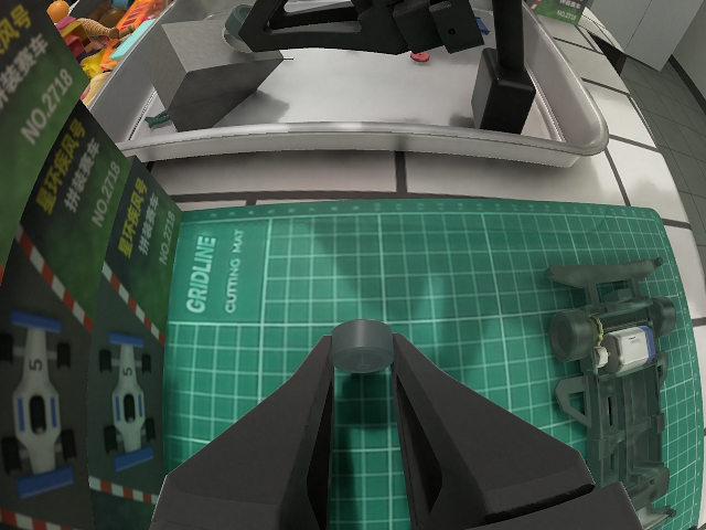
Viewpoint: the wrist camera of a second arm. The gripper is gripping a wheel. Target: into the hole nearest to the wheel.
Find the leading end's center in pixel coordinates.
(242, 30)
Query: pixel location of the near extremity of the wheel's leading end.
(235, 39)
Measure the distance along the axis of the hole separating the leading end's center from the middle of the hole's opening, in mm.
9
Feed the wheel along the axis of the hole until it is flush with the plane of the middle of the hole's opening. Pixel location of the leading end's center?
(233, 42)
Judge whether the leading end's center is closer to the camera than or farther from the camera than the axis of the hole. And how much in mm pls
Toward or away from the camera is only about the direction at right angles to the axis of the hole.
6 mm closer
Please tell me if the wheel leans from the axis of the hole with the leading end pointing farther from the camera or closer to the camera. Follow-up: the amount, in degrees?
1° closer
